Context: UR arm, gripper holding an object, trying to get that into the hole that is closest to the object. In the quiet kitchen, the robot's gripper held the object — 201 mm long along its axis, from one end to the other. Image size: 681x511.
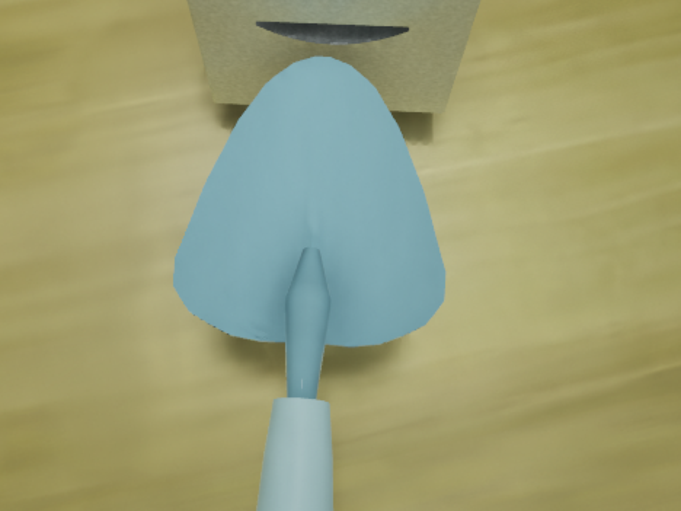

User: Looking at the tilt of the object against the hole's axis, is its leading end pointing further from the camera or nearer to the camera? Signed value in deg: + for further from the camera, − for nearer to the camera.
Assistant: 0
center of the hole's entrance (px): (331, 34)
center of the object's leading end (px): (322, 57)
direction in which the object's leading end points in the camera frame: [0.06, -0.91, 0.42]
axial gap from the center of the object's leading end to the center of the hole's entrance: 7.5 mm
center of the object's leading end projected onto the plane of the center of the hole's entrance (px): (323, 38)
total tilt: 0°
